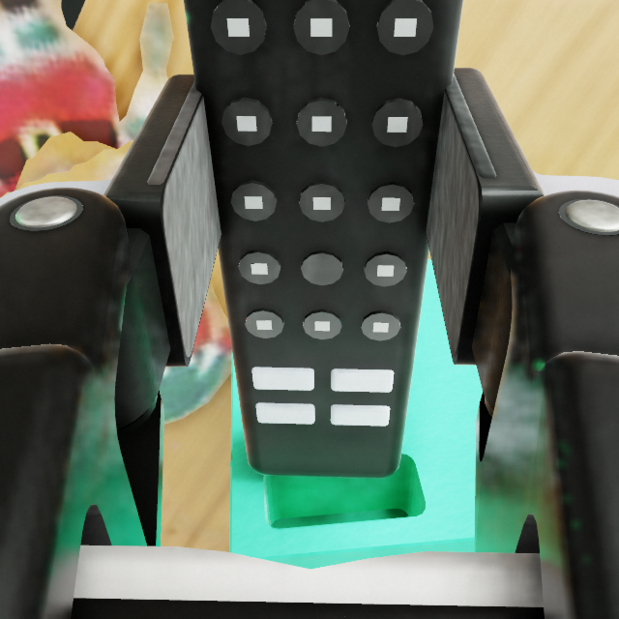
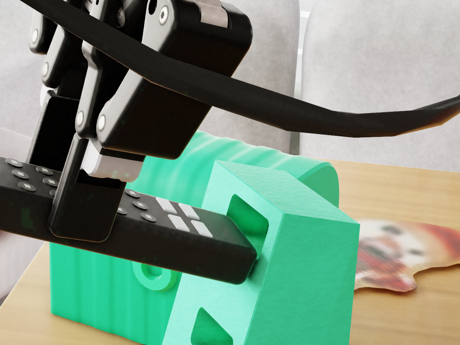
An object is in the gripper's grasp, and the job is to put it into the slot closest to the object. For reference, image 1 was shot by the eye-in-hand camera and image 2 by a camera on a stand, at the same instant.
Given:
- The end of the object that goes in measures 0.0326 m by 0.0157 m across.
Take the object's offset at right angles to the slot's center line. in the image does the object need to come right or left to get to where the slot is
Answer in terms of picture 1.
right

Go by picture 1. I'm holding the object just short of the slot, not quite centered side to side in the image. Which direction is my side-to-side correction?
Rightward.

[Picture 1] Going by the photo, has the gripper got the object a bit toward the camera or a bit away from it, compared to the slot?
A bit away from the camera, 9 mm.

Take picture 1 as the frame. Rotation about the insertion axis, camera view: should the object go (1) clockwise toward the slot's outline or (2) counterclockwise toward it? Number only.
2

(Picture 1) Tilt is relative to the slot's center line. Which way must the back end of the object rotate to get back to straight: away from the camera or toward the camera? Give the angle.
Away from the camera, 6°

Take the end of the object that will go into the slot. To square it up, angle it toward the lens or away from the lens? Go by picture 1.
Toward the lens

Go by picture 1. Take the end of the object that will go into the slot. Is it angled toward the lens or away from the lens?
Away from the lens
